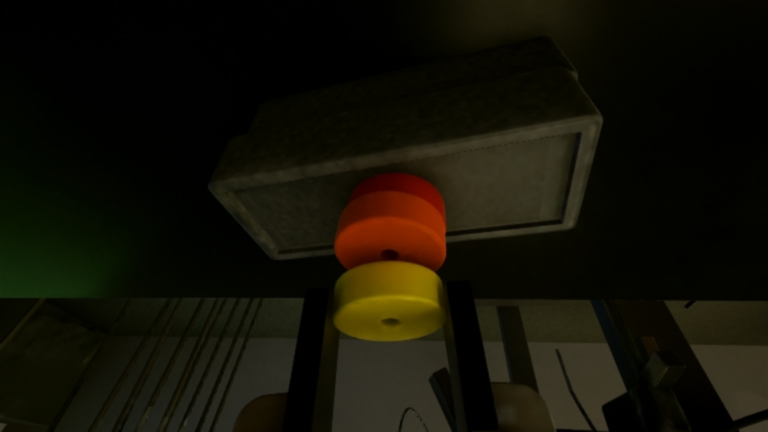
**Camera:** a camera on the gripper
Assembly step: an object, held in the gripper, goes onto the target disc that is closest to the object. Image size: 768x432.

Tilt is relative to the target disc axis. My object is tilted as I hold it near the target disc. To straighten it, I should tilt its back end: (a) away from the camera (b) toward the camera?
b
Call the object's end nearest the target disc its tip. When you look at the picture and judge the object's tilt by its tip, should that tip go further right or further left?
The tip should go further right.
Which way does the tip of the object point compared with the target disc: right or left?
Left
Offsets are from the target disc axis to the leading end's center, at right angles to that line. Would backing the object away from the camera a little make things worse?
Yes
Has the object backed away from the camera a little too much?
Yes
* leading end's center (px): (388, 287)
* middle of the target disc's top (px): (389, 256)
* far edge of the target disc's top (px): (387, 285)
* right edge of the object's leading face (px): (441, 287)
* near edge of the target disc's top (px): (391, 219)
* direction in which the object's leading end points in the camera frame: [-0.02, -0.77, 0.64]
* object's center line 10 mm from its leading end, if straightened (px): (386, 317)
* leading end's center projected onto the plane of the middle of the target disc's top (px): (389, 276)
